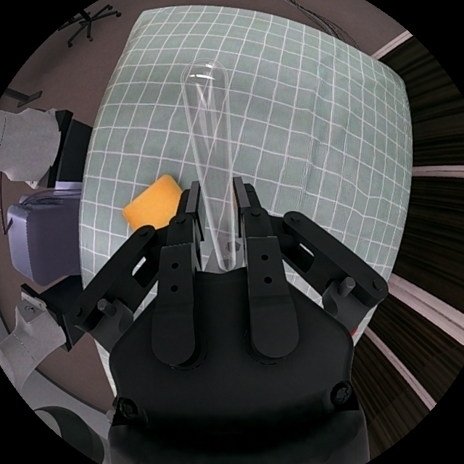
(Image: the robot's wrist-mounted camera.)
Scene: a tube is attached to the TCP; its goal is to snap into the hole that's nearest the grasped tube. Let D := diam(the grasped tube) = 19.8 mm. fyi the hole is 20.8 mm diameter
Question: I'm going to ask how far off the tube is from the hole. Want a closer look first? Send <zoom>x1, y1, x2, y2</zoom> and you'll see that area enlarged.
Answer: <zoom>190, 200, 290, 300</zoom>
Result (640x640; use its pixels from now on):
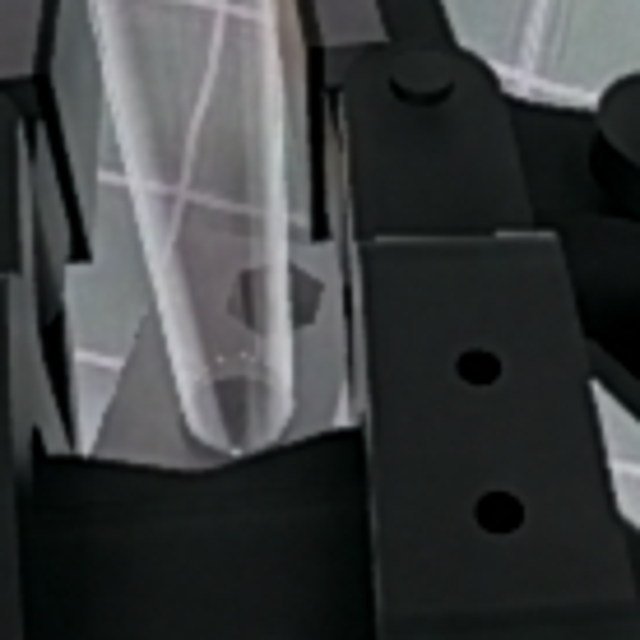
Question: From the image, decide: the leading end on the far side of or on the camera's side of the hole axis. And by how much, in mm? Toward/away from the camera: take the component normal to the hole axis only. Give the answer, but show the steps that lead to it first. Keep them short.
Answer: Leading end at (238, 403), hole at (235, 422)
Gap along the axis ≈ 4.1 mm
Pushed straight in, it lands at (240, 416)
Its miss has a component of 5.1 px away from the camera
Scale that way ≈ 4.42 px/mm
Offset = 5.1 / 4.42 = 1.2 mm
=> far side, 1.2 mm
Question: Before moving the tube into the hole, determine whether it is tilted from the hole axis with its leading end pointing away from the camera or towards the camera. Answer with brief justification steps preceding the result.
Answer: Leading end at (238, 403)
50 mm back along its center line: (219, 267)
If it were straight, that would be at (209, 209)
The difference has a component of 52.9 px towards the camera
At about 4.88 px/mm, that's 52.9 / 4.88 = 10.8 mm
Its rear end leans asin(10.8 / 50) = 12° that way, so its leading end points away from the camera
=> away
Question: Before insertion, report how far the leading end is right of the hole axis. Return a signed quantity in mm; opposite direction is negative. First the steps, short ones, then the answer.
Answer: Leading end at (238, 403), hole at (235, 422)
Gap along the axis ≈ 4.1 mm
Pushed straight in, it lands at (240, 416)
Its miss has a component of 6.2 px right
Scale that way ≈ 5.43 px/mm
Offset = 6.2 / 5.43 = 1.1 mm
=> 1.1
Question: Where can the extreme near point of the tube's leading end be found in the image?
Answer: (246, 453)
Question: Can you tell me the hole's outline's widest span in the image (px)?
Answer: 113 px
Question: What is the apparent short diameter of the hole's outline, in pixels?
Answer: 92 px
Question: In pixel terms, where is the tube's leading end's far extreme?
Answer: (230, 355)
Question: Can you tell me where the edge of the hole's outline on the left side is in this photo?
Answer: (179, 430)
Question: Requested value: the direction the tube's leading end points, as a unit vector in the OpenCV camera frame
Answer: [0.03, 0.54, 0.84]
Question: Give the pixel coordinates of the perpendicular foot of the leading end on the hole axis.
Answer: (233, 409)
